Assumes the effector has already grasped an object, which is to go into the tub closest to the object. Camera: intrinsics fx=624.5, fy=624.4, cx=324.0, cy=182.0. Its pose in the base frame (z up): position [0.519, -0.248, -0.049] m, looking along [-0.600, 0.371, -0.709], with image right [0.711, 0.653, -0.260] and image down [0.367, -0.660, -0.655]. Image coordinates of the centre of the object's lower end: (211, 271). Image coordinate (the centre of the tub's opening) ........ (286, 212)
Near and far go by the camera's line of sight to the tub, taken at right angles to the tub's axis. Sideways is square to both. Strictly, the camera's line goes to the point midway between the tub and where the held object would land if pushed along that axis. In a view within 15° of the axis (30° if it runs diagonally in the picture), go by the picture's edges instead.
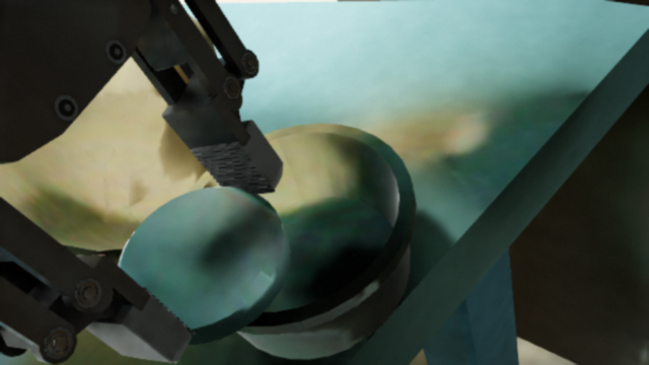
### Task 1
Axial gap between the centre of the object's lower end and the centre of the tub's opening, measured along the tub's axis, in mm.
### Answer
4 mm
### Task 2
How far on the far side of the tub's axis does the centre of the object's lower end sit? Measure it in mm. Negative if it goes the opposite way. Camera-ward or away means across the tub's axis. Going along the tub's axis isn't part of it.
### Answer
-9
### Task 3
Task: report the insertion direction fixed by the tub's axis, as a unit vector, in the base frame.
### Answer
[0.00, 0.00, -1.00]
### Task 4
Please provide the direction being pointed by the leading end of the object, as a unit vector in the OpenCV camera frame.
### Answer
[0.21, 0.66, 0.72]
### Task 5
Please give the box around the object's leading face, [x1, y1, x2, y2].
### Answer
[133, 208, 290, 346]
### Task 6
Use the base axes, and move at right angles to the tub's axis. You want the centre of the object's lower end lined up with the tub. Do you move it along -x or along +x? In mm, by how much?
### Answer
0 mm
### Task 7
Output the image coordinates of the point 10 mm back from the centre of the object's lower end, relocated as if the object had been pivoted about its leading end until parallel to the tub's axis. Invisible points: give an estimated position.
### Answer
(195, 249)
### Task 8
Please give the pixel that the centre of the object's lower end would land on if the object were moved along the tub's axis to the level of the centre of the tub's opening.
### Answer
(217, 280)
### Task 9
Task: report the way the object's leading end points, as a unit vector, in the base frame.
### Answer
[-0.04, -0.03, -1.00]
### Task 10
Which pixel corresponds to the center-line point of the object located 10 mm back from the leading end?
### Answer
(197, 249)
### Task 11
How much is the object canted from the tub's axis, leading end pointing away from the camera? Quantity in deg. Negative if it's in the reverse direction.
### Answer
1
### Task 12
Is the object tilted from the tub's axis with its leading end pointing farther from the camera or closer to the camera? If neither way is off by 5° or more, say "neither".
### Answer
neither
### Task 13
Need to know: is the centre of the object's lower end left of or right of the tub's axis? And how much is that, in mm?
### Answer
26 mm left
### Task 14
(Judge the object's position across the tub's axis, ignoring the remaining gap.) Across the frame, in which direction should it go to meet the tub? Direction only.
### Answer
right
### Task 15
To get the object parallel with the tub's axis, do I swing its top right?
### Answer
No
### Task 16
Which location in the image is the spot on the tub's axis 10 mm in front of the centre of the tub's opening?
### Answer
(275, 189)
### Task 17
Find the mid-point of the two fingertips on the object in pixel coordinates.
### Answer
(217, 260)
